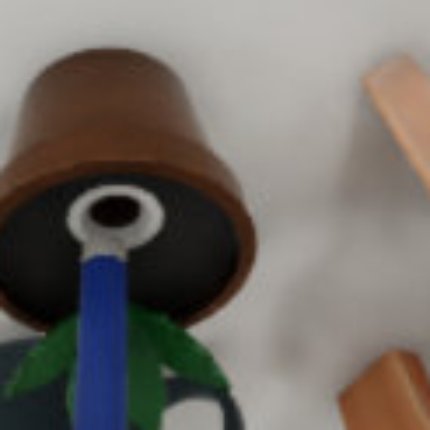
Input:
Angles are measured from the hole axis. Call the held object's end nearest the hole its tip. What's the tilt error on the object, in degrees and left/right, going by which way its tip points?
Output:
4° right

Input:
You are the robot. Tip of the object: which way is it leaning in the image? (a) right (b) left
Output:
a

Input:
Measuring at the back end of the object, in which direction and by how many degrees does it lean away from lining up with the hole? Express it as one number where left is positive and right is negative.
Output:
+4°

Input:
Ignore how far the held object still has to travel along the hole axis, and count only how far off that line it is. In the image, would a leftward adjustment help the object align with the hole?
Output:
No

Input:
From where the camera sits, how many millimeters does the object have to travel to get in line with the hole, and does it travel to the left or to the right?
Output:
2.8 mm, to the right

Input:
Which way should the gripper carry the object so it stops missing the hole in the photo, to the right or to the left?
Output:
It should carry it to the right.

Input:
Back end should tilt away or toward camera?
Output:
toward

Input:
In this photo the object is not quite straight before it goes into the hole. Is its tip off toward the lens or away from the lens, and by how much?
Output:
Toward the lens, 4°

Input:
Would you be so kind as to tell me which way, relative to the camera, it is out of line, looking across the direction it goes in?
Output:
Away from the camera

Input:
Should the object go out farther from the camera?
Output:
No

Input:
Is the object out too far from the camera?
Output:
Yes
